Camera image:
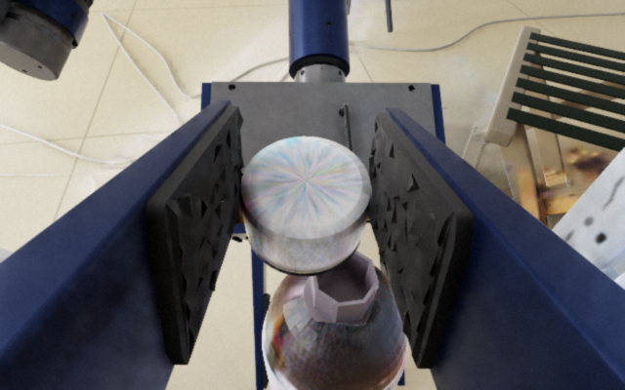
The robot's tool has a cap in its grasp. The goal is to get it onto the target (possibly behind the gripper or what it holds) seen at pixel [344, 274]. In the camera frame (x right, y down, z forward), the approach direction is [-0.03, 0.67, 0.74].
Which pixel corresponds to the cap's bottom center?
[304, 221]

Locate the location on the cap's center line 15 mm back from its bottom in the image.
[305, 188]

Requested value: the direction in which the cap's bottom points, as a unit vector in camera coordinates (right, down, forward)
[-0.03, 0.59, 0.81]

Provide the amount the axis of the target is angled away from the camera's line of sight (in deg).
31°

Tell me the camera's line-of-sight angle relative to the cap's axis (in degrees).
32°

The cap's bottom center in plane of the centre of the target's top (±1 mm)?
no

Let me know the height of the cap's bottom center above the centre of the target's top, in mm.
46.3 mm

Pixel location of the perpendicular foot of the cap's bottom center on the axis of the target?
[359, 194]

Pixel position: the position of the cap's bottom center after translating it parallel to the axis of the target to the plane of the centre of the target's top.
[303, 299]

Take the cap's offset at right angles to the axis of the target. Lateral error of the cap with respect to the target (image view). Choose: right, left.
Left

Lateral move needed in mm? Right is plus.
14.5 mm

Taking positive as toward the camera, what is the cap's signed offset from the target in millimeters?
+12.5 mm

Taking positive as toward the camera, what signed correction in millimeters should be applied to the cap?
-12.5 mm

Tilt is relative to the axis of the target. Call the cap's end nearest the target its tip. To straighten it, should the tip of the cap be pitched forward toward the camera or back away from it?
The tip should be pitched forward toward the camera.

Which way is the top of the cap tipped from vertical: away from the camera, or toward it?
toward
